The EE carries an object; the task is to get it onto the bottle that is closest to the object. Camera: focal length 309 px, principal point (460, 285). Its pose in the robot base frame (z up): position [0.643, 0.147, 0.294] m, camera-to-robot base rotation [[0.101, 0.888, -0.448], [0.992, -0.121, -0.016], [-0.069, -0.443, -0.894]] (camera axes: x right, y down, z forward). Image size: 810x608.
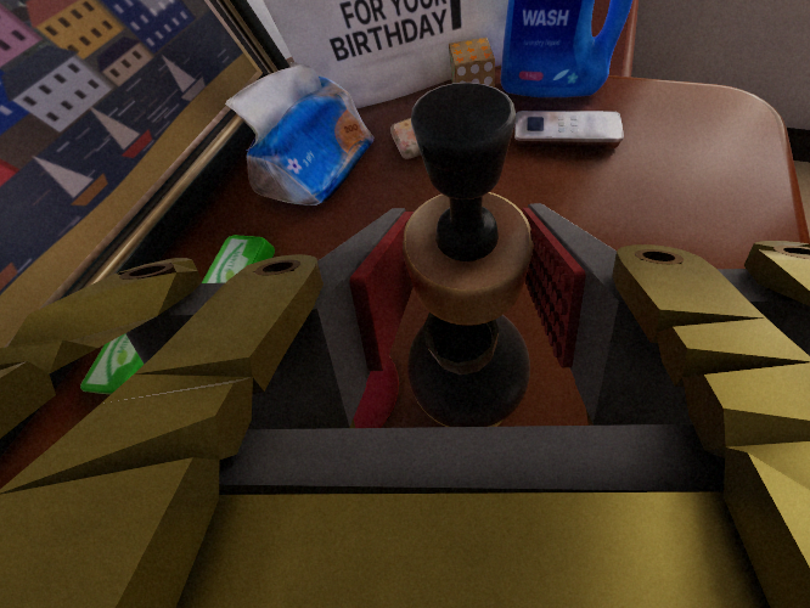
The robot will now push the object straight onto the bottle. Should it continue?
Not yet. Tilt the object's back end 2° to the left and 2° toward the viewer, pivoting on its lower end. Shift the object 6 mm to the left and 7 mm toward the viewer. Then guide it straight on.
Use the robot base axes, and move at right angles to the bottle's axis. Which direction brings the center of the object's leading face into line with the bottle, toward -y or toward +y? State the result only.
-y
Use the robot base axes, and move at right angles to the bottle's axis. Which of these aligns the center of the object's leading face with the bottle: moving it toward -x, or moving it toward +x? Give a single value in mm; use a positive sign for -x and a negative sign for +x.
-8
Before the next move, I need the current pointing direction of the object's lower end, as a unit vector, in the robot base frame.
[0.04, -0.04, -1.00]
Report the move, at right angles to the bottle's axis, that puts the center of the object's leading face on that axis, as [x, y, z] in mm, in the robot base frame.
[7.6, -5.7, 0.0]
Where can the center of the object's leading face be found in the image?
(468, 275)
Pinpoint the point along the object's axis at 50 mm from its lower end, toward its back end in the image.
(464, 148)
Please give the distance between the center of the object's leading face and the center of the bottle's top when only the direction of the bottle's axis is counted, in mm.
32 mm
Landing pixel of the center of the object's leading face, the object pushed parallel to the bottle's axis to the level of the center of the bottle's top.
(471, 310)
